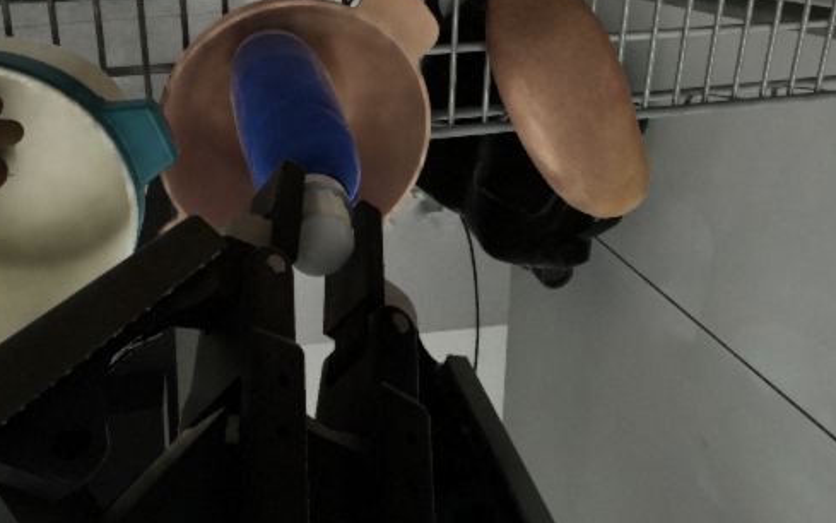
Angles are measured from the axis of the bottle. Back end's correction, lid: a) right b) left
a
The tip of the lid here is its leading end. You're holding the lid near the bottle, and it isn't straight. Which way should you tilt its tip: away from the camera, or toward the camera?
toward
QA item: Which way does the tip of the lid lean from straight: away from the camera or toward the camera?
The tip leans 6.2° away from the camera.
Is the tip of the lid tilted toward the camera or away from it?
away
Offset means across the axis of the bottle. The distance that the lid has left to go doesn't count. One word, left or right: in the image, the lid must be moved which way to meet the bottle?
right
